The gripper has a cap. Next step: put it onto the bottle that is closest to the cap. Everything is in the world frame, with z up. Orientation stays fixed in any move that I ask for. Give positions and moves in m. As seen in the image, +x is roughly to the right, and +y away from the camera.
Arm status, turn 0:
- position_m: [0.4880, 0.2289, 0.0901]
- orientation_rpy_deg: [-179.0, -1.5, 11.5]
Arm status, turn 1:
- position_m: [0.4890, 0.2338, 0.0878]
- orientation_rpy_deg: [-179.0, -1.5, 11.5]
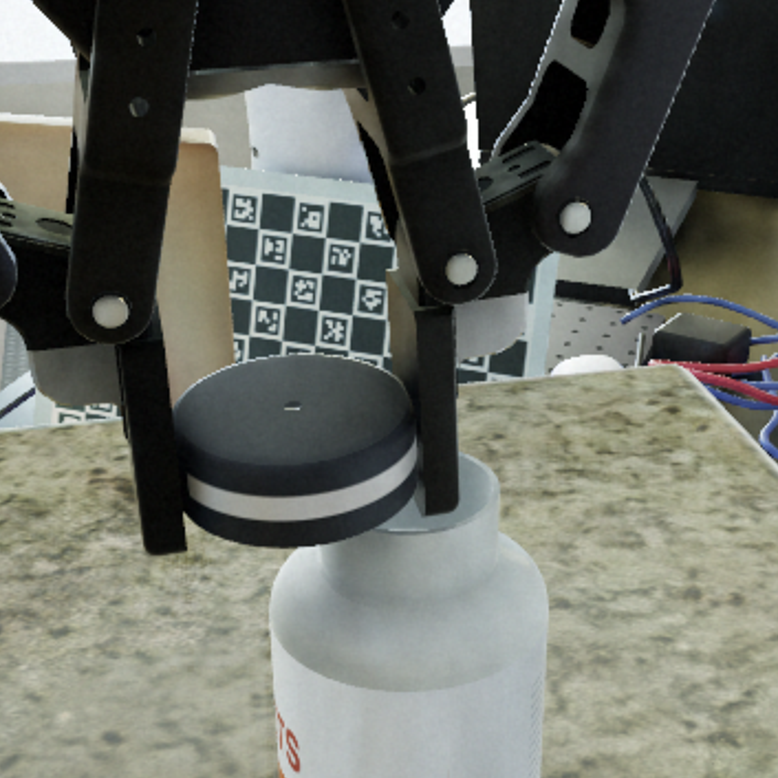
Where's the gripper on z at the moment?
0.0878 m
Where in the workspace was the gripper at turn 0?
[0.4880, 0.2289, 0.0901]
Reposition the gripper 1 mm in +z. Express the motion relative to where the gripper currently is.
[0.0000, 0.0000, 0.0010]
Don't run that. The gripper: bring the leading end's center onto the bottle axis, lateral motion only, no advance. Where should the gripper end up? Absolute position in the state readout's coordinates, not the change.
[0.5075, 0.2409, 0.0878]
